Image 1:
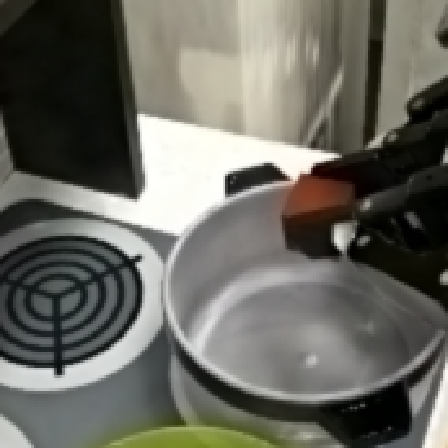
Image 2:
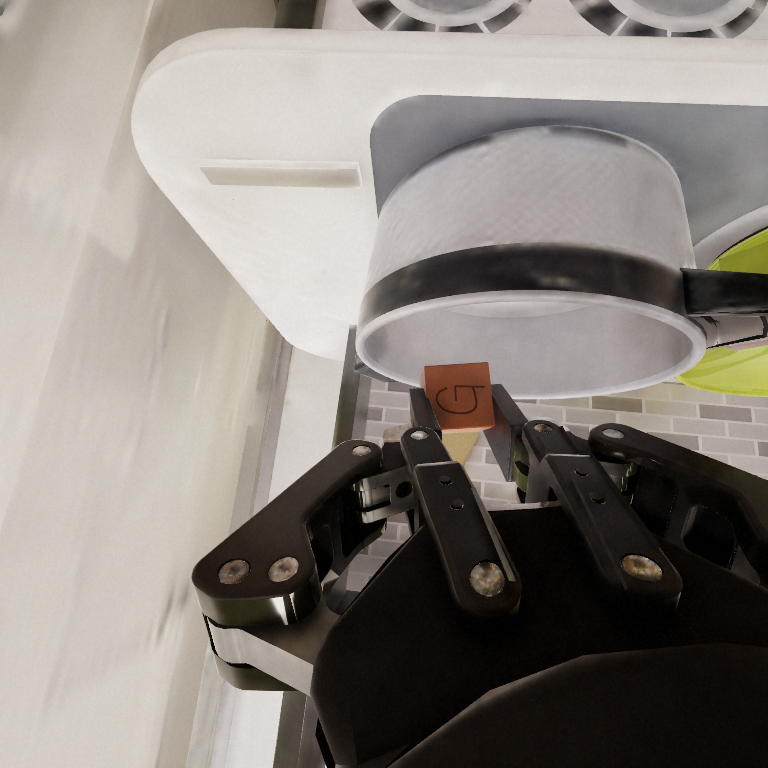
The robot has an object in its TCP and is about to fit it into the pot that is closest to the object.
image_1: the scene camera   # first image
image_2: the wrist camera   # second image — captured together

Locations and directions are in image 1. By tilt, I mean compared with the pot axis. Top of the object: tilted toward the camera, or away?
Toward
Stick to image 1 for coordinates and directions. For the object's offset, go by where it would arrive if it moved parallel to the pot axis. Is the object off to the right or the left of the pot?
It's off to the right.
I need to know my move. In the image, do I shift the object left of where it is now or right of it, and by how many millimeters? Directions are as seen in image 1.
Left of it, 4.8 mm
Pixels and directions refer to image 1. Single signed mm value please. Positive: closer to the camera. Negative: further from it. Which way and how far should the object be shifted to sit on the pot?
22.6
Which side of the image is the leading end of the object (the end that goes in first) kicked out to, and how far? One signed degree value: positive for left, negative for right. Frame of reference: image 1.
-5°
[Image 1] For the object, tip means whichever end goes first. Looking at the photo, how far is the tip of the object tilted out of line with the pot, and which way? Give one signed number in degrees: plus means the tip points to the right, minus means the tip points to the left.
5°
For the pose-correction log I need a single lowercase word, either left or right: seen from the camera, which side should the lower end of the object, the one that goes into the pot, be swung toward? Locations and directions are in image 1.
left
